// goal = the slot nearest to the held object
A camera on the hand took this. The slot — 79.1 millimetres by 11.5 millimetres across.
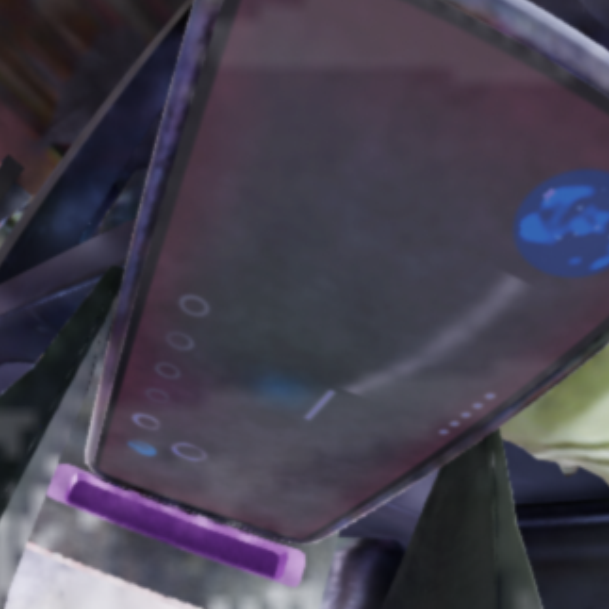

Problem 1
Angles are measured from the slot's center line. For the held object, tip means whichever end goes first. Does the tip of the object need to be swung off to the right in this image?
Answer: Yes.
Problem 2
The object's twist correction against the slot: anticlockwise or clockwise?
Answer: The twist correction is clockwise.
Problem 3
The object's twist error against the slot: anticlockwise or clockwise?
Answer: The twist error is anticlockwise.
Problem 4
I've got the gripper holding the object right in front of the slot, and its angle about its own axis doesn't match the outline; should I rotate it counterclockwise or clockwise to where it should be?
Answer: Rotate it 2° clockwise.
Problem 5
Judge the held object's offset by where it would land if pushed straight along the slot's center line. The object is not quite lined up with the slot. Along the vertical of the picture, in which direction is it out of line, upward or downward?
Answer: Upward
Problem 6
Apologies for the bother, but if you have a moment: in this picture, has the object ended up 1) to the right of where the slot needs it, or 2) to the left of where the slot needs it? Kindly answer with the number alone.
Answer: 1
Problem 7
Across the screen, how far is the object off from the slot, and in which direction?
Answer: 5.5 mm to the right
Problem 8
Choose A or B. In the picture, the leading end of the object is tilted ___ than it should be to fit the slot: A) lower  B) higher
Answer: A
